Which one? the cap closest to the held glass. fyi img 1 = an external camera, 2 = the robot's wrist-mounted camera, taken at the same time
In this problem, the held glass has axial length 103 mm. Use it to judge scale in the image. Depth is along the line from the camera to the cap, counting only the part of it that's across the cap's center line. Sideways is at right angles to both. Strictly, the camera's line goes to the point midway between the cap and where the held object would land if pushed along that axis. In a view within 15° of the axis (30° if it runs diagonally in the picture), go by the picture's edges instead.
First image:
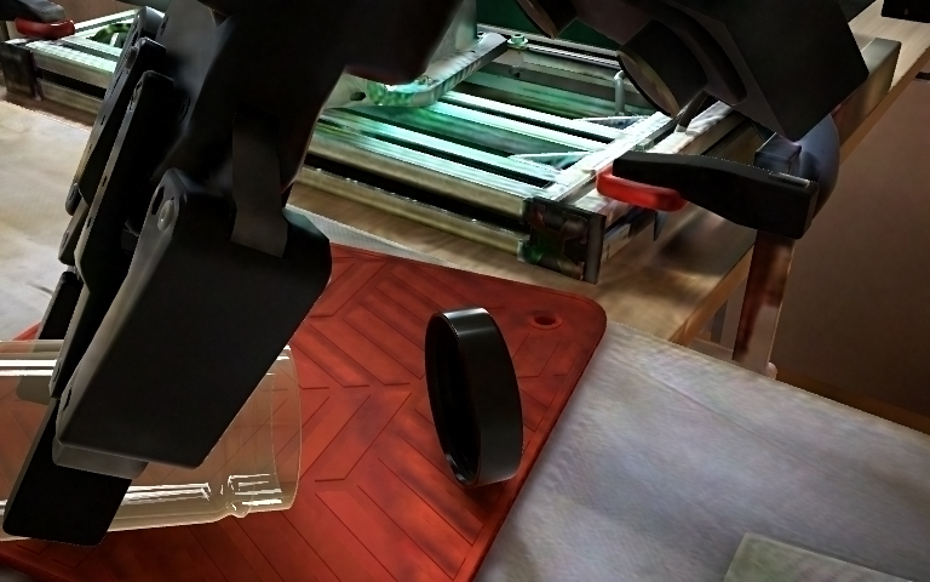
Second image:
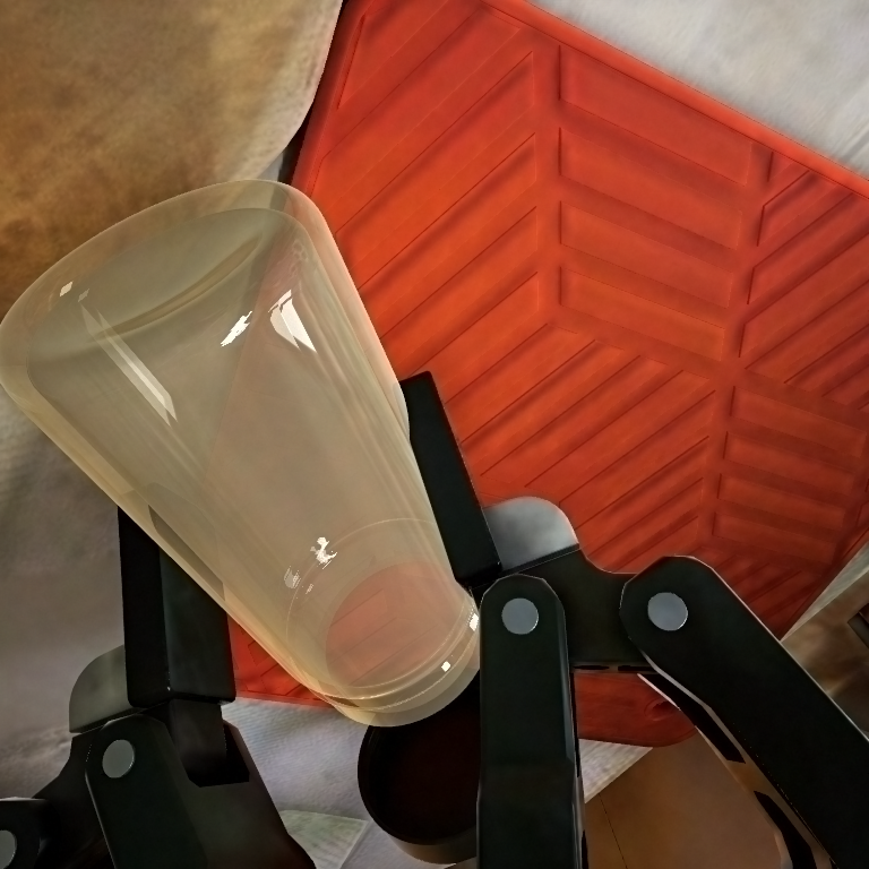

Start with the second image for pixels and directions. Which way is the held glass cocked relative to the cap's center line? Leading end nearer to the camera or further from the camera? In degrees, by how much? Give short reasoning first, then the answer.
Leading end at [400, 631]
50 mm back along its center line: [312, 503]
If it were straight, that would be at [310, 474]
The difference has a component of 22.4 px nearer to the camera
At about 2.73 px/mm, that's 22.4 / 2.73 = 8.2 mm
Its back end leans asin(8.2 / 50) = 9° that way, so its leading end points further from the camera
=> Further, 9°
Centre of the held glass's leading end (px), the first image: [284, 424]
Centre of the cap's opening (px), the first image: [450, 399]
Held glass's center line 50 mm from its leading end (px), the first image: [84, 434]
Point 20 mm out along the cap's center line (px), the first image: [380, 413]
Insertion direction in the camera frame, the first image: [0.94, -0.15, 0.29]
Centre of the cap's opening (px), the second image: [440, 746]
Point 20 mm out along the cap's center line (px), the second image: [415, 705]
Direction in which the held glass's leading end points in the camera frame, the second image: [0.29, 0.68, 0.67]
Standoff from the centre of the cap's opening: 45.2 mm
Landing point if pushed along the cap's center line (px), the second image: [459, 732]
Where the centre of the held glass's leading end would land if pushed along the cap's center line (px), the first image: [443, 393]
